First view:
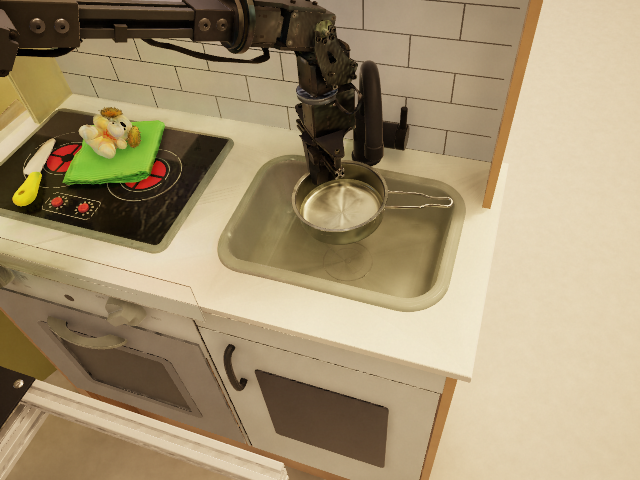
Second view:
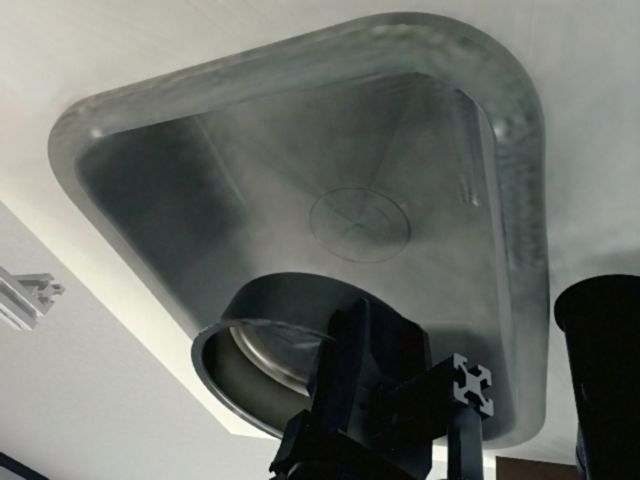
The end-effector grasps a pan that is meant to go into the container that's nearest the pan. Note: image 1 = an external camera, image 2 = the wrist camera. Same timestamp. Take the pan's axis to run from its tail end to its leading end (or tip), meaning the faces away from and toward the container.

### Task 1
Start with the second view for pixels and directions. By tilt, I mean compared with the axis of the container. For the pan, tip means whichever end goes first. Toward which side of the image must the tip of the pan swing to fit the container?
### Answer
Left
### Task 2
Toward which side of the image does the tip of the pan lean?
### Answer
Right
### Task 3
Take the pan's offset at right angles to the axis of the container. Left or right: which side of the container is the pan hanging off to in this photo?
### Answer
right
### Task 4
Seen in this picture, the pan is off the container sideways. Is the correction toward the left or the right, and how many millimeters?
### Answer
Toward the left, 1 mm
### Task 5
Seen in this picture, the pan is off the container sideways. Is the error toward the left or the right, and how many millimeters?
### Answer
Toward the right, 1 mm
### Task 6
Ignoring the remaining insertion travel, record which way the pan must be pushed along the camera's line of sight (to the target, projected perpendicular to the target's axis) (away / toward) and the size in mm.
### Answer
Away, 2 mm
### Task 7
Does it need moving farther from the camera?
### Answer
Yes.
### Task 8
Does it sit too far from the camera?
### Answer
No.
